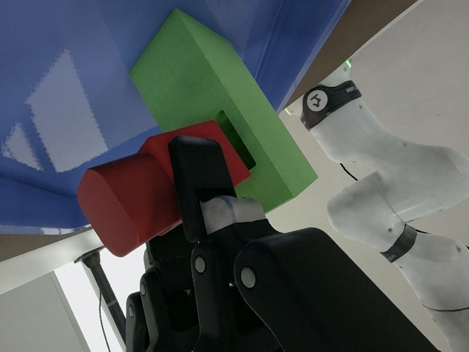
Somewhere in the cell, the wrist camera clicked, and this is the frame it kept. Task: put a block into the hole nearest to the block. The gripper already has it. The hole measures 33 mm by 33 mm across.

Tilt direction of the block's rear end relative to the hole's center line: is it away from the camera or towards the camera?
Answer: away
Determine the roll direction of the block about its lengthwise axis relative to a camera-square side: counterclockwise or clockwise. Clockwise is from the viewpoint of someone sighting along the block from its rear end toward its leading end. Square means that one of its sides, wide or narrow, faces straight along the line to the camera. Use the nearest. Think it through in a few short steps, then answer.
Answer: Across its leading end, its midline runs from [196, 136] to [231, 189]
Square to the camera, that would run from [199, 134] to [227, 191]
So it's rolled about 10° counterclockwise
Final answer: counterclockwise
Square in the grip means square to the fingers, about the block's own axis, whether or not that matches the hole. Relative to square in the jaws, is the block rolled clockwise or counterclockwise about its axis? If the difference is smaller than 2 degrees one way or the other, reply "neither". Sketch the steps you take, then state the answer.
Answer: Across its leading end, its midline runs from [196, 136] to [231, 189]
Square in the fingers, that would run from [195, 136] to [231, 189]
So it's rolled about 1° clockwise
Final answer: neither
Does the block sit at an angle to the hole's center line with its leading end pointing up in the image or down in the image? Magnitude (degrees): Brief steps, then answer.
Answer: Leading end at [213, 162]
50 mm back along its center line: [124, 206]
If it were straight, that would be at [128, 179]
The difference has a component of 27.0 px down in the image
At about 2.98 px/mm, that's 27.0 / 2.98 = 9.1 mm
Its rear end leans asin(9.1 / 50) = 10° that way, so its leading end points up in the image
Final answer: up, 10 degrees
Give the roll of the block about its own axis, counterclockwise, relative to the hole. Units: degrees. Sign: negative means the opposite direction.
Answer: -1
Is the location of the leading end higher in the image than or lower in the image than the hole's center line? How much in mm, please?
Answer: lower, 3.8 mm
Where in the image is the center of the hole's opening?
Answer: [216, 154]
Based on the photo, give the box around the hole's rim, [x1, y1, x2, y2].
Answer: [181, 108, 257, 196]
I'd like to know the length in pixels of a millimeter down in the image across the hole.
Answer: 1.9
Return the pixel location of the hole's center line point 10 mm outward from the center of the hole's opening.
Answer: [205, 156]
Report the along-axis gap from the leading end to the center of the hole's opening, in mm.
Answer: 5.5 mm
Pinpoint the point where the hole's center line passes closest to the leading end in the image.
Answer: [210, 155]
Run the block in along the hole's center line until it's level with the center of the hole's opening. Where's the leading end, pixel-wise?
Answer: [219, 161]
